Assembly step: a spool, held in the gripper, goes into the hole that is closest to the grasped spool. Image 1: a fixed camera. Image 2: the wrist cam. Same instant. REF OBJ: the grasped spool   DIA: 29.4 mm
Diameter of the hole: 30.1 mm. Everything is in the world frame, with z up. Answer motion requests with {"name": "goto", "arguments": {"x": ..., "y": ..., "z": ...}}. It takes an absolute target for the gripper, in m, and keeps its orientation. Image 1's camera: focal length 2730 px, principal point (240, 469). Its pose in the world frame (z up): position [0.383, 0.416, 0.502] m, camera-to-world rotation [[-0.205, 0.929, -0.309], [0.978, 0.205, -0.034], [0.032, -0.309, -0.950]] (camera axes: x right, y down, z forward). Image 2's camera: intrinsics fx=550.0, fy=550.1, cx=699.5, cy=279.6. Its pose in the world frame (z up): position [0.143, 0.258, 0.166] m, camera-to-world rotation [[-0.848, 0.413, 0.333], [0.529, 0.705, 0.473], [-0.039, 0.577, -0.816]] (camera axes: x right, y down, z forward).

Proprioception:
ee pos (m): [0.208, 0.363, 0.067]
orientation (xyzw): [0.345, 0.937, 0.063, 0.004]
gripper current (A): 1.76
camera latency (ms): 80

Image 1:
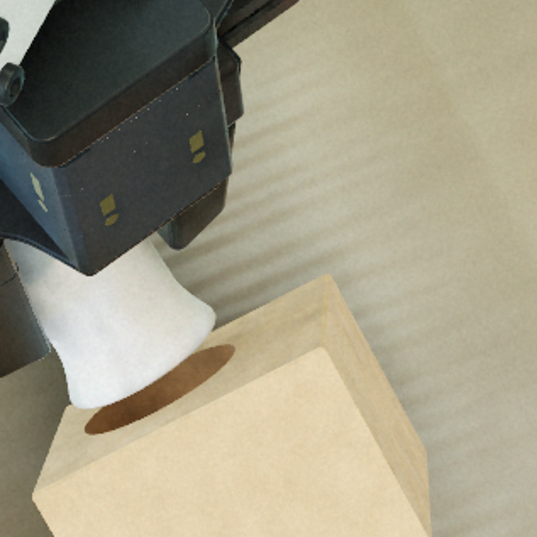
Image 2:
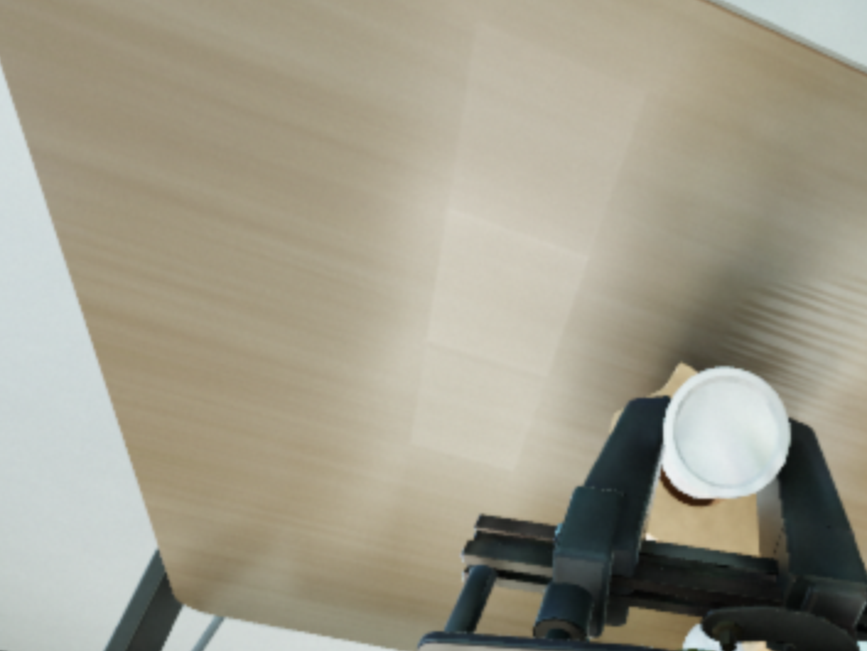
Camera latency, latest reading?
80 ms
